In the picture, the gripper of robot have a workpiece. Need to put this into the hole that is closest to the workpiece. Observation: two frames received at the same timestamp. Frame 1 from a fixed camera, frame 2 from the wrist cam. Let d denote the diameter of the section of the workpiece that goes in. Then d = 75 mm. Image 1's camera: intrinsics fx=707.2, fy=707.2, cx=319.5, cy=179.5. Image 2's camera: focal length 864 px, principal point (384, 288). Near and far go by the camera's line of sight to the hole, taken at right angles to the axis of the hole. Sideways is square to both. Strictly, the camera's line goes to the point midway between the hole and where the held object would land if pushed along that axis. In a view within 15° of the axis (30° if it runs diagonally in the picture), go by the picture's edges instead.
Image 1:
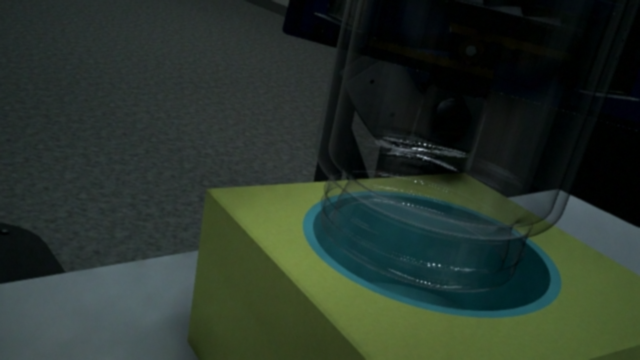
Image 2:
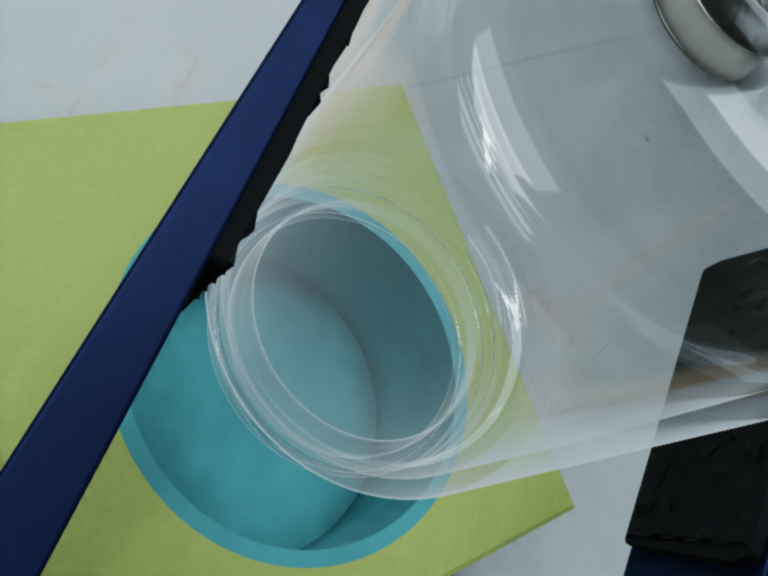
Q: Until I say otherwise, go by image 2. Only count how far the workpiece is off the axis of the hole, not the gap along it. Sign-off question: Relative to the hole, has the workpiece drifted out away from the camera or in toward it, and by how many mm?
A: Out away from the camera, 9.4 mm

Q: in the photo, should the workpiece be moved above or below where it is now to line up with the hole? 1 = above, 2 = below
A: 2

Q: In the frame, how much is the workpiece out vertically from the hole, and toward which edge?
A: 0.8 mm, toward the top edge

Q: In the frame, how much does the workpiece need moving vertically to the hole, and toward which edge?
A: 0.8 mm, toward the bottom edge

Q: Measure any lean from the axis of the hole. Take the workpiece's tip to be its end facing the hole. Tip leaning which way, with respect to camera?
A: Away from the camera.

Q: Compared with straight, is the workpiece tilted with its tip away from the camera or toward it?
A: It's tilted with its tip away from the camera.
